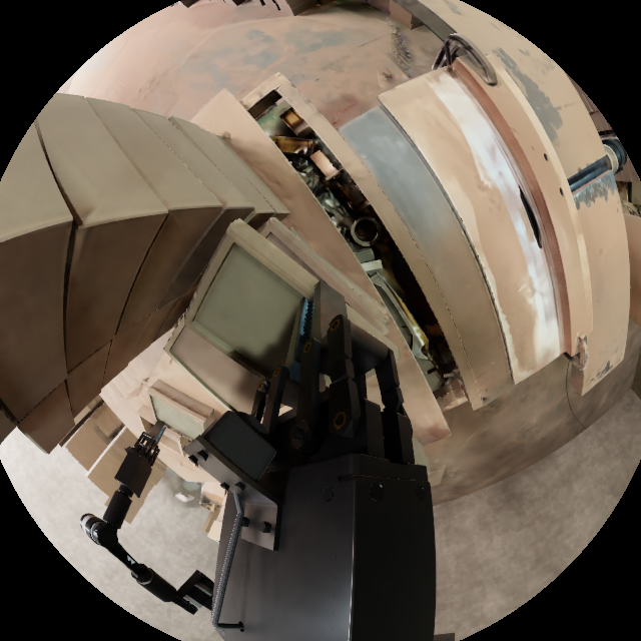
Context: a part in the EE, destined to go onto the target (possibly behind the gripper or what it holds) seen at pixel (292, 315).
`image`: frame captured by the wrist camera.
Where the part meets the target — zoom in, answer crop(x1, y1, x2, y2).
crop(80, 140, 470, 530)
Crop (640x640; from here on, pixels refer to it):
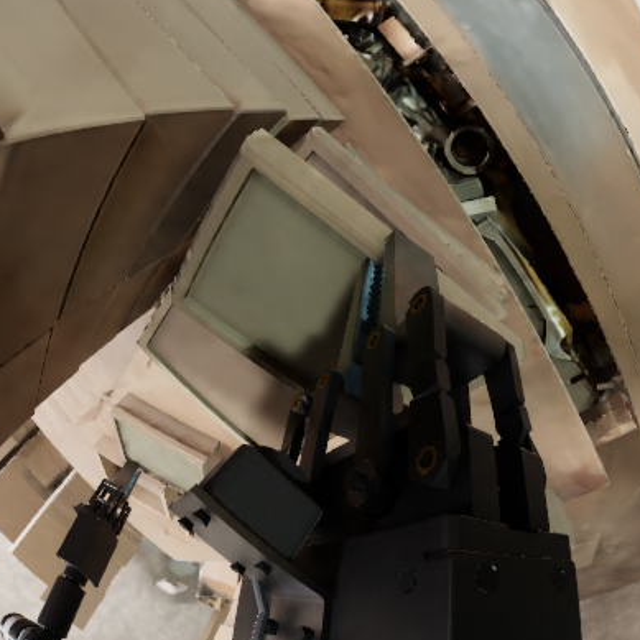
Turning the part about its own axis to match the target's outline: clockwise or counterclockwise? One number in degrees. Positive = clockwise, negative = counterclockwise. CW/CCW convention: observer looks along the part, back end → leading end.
+1
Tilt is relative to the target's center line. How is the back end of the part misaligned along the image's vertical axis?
Tilted down
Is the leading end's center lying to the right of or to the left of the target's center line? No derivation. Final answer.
Right
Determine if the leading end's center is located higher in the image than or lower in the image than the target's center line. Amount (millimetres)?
Higher, 4.3 mm
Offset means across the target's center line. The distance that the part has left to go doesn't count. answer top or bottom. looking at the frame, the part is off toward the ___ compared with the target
top
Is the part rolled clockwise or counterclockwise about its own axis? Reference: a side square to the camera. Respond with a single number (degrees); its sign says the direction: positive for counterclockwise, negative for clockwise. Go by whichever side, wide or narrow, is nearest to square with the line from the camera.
-16
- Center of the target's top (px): (349, 288)
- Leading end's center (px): (333, 314)
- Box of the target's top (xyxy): [214, 130, 506, 409]
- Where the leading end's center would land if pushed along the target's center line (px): (354, 282)
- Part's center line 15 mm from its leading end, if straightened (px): (325, 327)
